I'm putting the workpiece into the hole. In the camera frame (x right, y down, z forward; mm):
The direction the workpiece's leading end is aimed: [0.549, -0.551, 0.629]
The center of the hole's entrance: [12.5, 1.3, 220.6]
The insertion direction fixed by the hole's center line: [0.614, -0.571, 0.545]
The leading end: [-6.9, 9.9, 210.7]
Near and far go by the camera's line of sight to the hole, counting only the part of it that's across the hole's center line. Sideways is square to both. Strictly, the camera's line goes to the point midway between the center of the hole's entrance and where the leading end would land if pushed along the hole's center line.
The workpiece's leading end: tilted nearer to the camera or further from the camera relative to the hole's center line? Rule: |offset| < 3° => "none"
further
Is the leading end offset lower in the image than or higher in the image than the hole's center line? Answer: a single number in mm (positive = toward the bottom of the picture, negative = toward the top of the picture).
-7
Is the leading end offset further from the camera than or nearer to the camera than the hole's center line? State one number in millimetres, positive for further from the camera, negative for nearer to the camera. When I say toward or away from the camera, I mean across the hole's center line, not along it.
2
